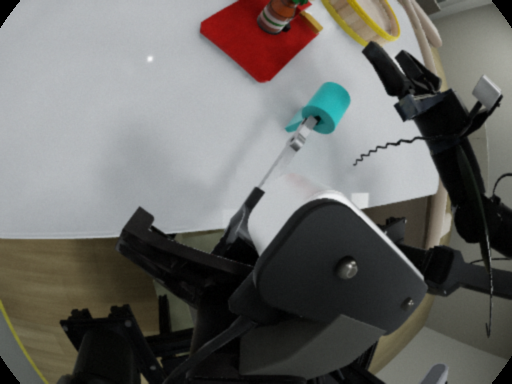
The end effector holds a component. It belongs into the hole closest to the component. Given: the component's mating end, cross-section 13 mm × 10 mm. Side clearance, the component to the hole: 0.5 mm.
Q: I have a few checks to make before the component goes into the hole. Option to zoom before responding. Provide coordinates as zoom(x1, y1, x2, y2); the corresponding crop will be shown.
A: zoom(260, 80, 360, 180)
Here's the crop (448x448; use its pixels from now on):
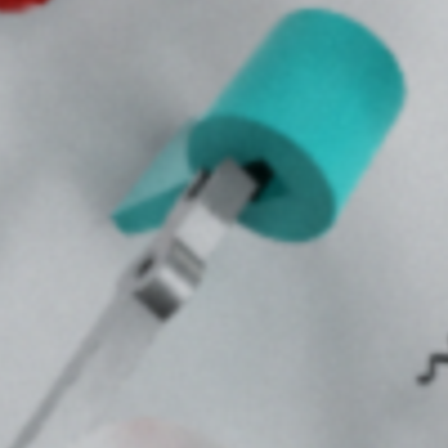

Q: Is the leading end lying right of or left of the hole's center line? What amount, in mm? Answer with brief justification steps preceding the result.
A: Leading end at (229,176), hole at (258,181)
Gap along the axis ≈ 2.1 mm
Pushed straight in, it lands at (233,170)
Its miss has a component of 27.1 px left
Scale that way ≈ 4.23 px/mm
Offset = 27.1 / 4.23 = 6.4 mm
So: left, 6.4 mm

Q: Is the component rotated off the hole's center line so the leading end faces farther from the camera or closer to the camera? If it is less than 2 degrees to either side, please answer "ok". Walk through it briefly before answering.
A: If it were straight, the component would be seen about 54° from end-on
It's seen about 60° from end-on
Its rear end leans 60 - 54 = 6° farther from the camera, so its leading end points closer to the camera
So: closer
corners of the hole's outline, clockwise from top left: (225,171), (263,158), (292,193), (253,204)
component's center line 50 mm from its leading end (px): (119,337)
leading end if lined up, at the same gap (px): (254,187)
